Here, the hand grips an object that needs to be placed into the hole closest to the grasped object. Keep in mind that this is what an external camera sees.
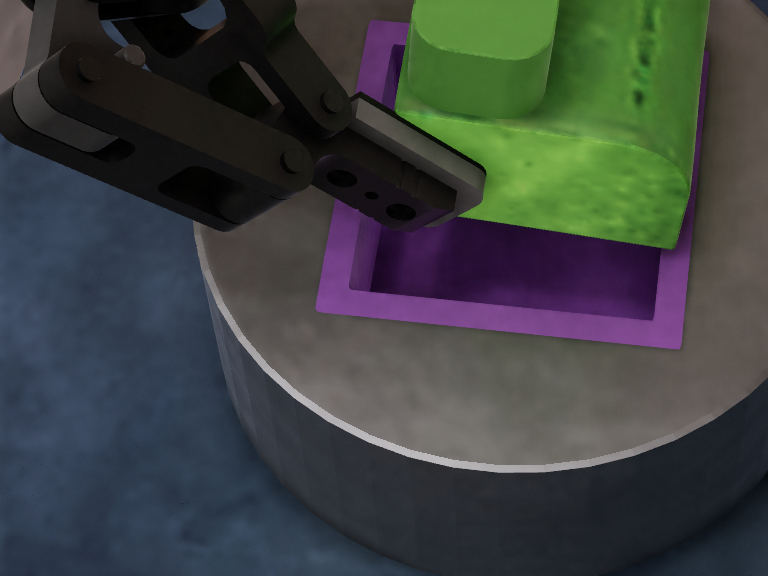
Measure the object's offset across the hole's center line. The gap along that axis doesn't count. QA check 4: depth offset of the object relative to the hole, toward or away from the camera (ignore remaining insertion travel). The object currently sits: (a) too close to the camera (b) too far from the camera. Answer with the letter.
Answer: b
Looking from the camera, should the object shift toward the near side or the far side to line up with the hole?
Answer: Near side
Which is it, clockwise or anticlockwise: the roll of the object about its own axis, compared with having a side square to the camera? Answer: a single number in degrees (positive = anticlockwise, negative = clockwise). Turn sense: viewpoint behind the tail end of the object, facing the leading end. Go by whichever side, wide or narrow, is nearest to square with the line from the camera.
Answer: 1
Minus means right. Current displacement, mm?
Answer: -6.7 mm
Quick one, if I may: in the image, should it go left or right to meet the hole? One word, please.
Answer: left
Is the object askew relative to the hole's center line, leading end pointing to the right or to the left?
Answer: left
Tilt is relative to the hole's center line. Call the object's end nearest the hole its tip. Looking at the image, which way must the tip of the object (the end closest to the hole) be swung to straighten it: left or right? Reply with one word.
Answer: right
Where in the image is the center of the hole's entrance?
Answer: (517, 177)
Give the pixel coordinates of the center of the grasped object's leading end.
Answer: (548, 111)
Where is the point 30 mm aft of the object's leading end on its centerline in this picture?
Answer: (561, 32)
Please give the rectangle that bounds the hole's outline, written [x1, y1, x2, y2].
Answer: [347, 43, 680, 321]
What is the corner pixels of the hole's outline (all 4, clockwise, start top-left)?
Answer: (391, 43), (680, 70), (653, 321), (347, 289)
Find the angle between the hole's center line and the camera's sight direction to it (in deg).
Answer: 33 degrees
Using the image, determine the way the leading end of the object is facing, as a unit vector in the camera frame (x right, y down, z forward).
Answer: [-0.04, 0.51, 0.86]
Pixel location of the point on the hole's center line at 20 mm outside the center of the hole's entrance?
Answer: (517, 126)
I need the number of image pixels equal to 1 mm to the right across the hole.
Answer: 4.4
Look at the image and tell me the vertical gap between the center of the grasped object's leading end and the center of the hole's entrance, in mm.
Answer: 5.0 mm
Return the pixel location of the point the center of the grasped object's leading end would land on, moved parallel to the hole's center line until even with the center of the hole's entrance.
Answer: (547, 124)
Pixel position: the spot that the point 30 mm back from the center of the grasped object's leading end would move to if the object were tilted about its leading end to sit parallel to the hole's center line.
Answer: (549, 32)
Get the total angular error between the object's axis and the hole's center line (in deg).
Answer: 5 degrees
